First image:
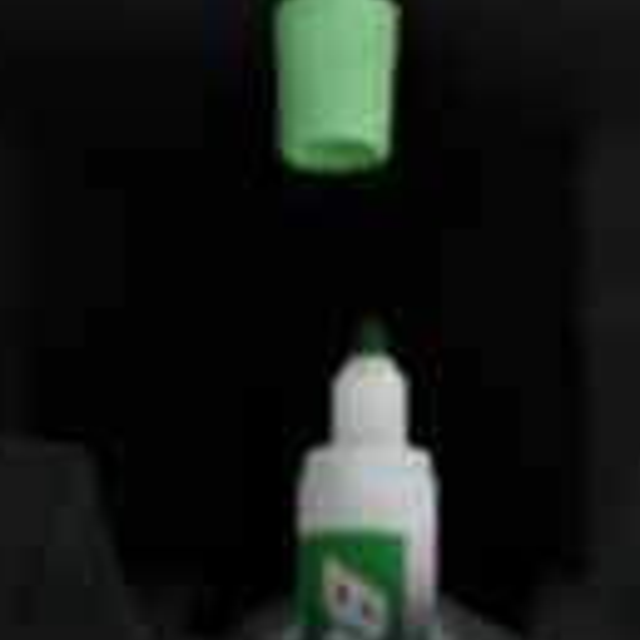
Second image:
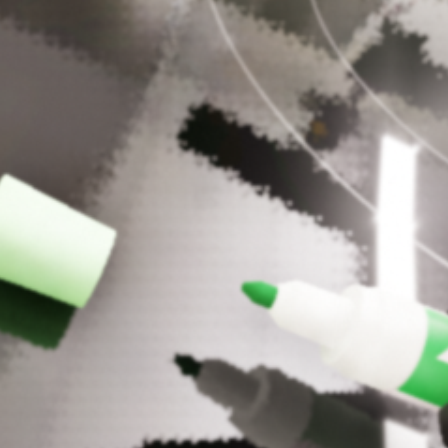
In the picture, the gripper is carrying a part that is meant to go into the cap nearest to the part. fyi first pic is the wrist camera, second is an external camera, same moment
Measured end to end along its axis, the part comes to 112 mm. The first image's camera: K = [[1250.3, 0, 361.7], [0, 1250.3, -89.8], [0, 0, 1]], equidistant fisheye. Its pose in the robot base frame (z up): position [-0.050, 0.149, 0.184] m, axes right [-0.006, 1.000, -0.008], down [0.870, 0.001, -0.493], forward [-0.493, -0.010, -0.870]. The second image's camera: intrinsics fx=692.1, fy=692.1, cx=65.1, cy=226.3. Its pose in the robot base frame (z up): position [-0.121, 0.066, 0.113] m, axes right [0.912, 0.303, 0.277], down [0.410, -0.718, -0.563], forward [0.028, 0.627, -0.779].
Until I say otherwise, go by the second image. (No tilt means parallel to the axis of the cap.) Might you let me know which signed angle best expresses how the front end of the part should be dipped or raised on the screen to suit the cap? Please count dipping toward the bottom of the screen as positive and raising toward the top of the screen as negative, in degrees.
-3°
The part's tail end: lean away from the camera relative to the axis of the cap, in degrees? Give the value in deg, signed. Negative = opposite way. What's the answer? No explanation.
-4
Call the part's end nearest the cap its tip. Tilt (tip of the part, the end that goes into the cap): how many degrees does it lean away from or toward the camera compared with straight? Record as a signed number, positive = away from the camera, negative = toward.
4°
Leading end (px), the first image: (370,317)
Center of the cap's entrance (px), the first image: (333,155)
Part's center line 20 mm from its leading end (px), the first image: (368,461)
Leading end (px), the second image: (242,285)
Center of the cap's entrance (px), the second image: (98,269)
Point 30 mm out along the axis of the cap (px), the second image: (244,334)
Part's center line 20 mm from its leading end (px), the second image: (345,325)
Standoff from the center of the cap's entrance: 25 mm
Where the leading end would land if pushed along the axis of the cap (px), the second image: (116,229)
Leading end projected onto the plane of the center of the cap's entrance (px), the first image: (370,141)
